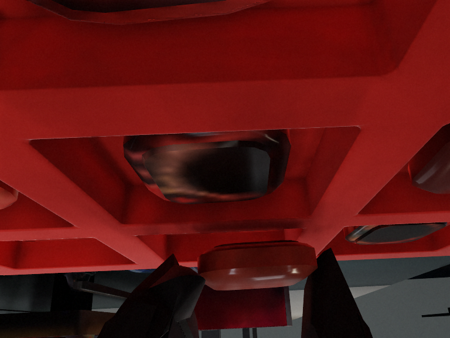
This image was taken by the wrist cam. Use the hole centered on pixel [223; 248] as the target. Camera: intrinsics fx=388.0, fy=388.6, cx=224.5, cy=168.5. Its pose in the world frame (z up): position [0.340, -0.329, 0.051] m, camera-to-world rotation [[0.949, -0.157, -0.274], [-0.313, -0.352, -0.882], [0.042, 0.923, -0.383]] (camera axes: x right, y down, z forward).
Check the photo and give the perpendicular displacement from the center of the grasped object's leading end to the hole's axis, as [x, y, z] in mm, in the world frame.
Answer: [-16.0, -20.8, 0.0]

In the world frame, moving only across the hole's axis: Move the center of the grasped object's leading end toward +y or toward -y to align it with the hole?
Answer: -y

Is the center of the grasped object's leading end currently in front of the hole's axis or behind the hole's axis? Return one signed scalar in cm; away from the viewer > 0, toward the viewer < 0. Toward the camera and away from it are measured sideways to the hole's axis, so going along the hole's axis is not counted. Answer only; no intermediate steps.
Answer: -2.44

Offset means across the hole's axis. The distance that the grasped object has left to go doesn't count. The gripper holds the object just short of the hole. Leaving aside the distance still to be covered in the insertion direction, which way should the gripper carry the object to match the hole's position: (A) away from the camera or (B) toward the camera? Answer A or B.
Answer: A

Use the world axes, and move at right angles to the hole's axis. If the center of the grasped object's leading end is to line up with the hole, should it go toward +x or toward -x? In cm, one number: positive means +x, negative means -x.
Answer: -1.60

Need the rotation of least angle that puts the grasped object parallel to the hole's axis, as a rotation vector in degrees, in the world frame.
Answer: [-1, -1, 0]

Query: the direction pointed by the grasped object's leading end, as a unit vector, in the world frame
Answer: [-0.01, 0.03, -1.00]

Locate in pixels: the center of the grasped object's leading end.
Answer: (253, 251)

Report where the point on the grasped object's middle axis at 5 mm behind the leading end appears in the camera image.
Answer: (254, 268)

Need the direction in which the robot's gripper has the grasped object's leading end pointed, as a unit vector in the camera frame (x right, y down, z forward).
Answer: [-0.06, -0.93, 0.36]

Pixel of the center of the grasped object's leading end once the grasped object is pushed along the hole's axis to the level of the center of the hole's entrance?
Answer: (251, 231)

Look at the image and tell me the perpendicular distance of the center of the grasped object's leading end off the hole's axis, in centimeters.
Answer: 2.63 cm
